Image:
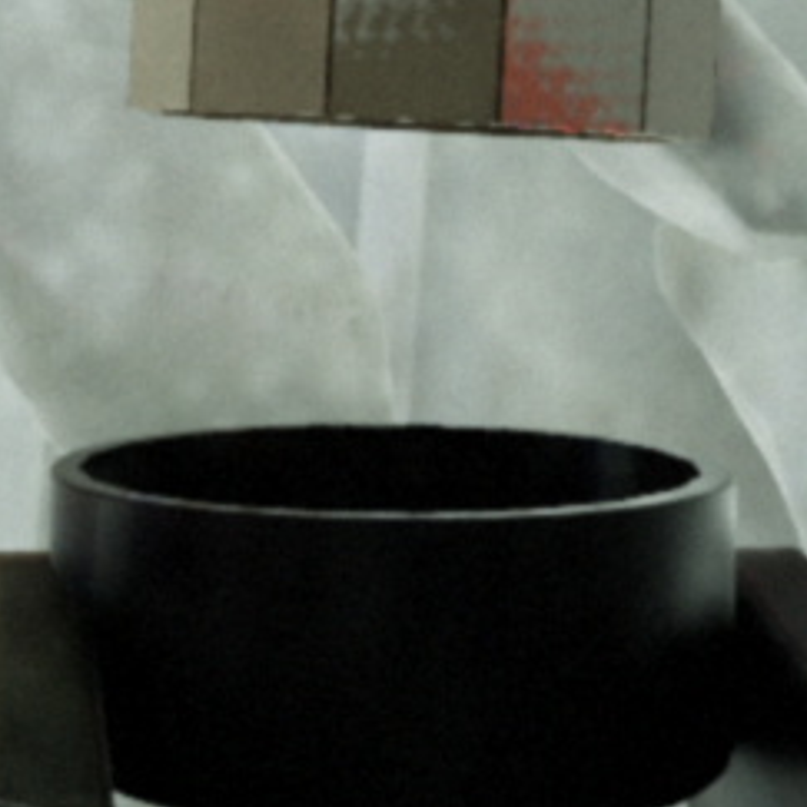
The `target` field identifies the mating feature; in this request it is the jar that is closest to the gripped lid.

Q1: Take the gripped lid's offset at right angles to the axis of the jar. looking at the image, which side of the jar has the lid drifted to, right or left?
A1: left
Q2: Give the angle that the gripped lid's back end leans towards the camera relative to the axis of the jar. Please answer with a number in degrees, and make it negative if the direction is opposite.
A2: -1
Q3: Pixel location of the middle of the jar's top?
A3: (414, 129)
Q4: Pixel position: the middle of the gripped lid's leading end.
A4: (382, 463)
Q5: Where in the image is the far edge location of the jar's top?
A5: (413, 132)
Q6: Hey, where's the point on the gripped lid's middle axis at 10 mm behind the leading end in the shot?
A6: (385, 613)
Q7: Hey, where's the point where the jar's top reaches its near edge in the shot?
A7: (414, 124)
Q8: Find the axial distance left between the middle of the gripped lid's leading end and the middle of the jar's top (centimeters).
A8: 2.2 cm
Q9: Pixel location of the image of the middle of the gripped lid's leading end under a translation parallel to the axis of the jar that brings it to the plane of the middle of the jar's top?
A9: (404, 127)
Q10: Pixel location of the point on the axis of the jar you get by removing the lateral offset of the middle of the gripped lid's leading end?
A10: (393, 459)
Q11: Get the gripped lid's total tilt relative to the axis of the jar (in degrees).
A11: 5°
